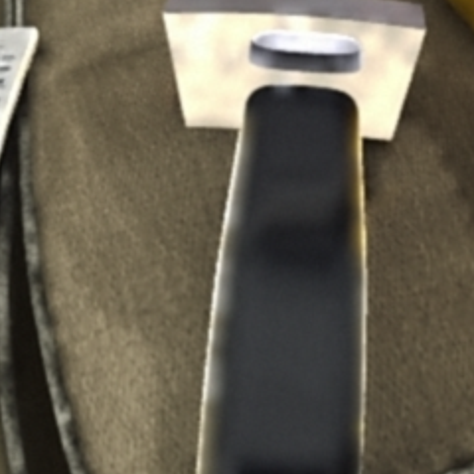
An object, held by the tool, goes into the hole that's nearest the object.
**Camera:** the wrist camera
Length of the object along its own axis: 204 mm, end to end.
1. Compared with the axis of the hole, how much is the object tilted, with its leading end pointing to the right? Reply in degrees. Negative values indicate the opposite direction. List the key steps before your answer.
Leading end at (303,97)
50 mm back along its center line: (295,210)
If it were straight, that would be at (295,208)
The difference has a component of 0.6 px to the right
At about 3.05 px/mm, that's 0.6 / 3.05 = 0.2 mm
Its rear end leans asin(0.2 / 50) = 0° that way
Answer: 0

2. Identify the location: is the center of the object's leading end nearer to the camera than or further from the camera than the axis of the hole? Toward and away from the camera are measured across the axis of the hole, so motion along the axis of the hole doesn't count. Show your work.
Leading end at (303,97), hole at (306,53)
Gap along the axis ≈ 17.3 mm
Pushed straight in, it lands at (305,66)
Its miss has a component of 13.4 px further from the camera
Scale that way ≈ 1.8 px/mm
Offset = 13.4 / 1.8 = 7.4 mm
Answer: further

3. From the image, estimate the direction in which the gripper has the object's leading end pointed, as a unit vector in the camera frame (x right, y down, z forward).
[0.06, -0.97, 0.25]

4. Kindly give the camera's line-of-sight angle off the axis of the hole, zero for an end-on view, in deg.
42
